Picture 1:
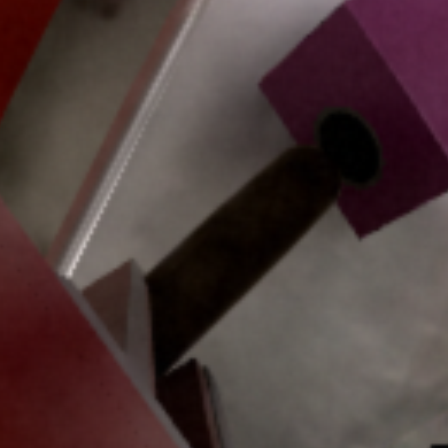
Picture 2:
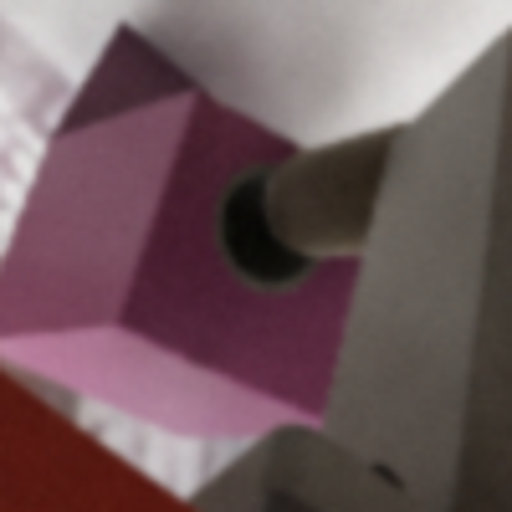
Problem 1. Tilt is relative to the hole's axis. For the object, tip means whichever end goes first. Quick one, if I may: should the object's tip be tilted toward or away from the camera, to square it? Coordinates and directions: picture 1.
Toward

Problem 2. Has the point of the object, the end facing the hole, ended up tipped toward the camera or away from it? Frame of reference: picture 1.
Away from it

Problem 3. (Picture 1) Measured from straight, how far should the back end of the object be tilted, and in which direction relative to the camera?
7°, away from the camera

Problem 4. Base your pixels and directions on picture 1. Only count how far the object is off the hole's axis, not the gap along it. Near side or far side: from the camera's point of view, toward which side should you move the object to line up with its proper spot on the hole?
Near side

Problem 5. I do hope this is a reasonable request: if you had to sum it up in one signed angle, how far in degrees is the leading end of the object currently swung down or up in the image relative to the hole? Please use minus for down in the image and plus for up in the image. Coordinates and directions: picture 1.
+9°

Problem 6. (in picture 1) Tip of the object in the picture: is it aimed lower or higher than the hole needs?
higher

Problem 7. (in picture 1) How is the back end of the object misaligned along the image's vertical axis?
Tilted down
